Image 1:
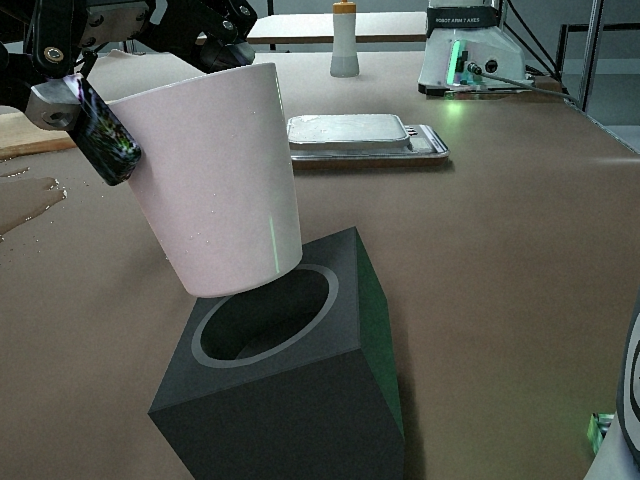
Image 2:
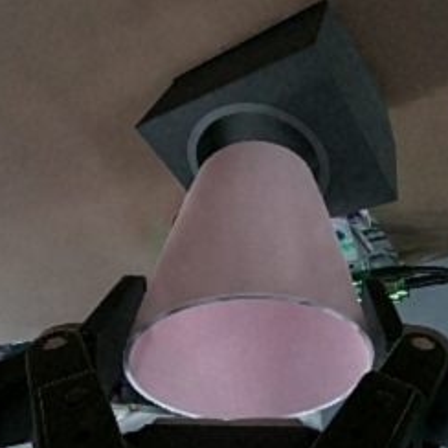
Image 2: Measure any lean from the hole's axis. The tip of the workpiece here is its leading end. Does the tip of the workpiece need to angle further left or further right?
Further right
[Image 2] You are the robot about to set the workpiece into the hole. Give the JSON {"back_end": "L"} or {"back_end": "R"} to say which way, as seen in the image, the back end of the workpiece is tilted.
{"back_end": "R"}
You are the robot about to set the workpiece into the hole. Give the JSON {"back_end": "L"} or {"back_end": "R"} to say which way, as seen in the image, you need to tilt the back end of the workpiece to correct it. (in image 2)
{"back_end": "L"}
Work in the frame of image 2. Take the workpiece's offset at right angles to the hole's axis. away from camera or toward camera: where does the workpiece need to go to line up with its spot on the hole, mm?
away from camera, 5 mm
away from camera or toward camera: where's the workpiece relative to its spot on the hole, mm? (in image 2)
toward camera, 5 mm
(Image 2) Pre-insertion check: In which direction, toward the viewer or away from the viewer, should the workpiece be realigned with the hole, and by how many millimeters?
Away from the viewer, 5 mm
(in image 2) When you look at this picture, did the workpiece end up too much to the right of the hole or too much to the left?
right
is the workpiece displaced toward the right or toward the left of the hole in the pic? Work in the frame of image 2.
toward the right
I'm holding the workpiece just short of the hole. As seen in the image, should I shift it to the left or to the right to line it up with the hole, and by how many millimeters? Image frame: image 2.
To the left, 3 mm
